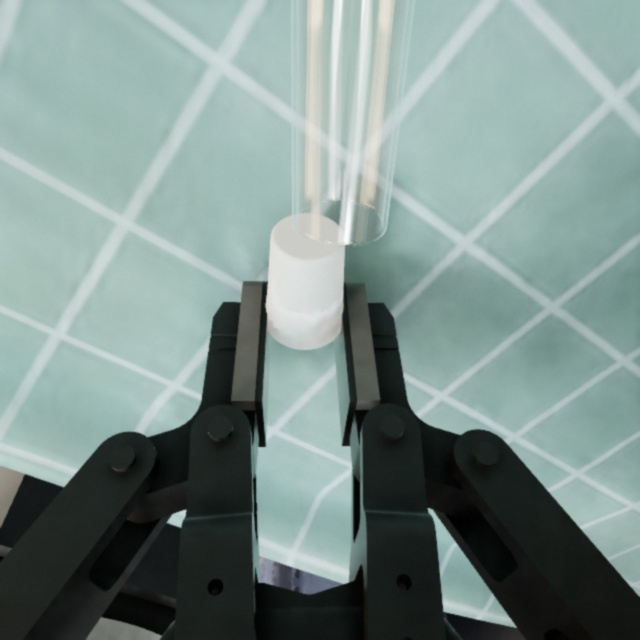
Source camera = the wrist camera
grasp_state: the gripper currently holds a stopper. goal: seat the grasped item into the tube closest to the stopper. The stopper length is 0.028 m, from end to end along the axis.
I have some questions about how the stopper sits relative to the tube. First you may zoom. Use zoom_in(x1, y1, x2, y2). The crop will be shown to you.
zoom_in(200, 170, 450, 420)
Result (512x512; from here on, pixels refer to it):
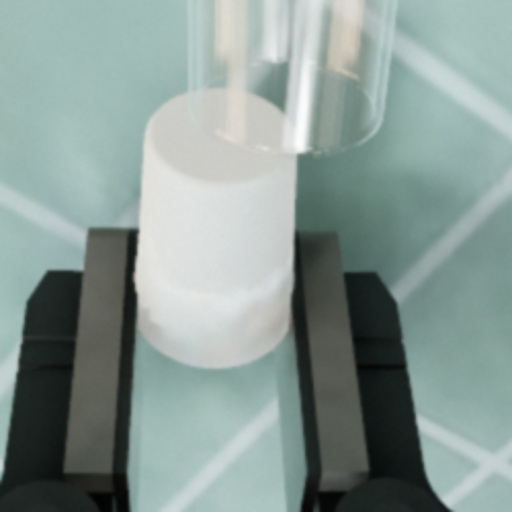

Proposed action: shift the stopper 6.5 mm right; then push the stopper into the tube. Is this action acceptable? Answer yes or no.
No. Tilt the stopper's rear end 11 degrees to the near side, pivoting on its leading end. Then make that move, and guide it straight in.

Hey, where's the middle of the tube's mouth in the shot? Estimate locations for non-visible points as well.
(285, 108)

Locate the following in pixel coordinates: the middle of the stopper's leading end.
(221, 133)

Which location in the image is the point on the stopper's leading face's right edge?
(298, 138)

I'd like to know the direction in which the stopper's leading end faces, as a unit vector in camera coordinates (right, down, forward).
[0.05, -0.64, -0.77]

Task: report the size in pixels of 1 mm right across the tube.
9.8

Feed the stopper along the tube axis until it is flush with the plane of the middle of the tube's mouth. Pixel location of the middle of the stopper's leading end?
(221, 107)

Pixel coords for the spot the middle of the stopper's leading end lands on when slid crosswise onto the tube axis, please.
(284, 135)

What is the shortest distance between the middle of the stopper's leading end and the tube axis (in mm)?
6.5 mm
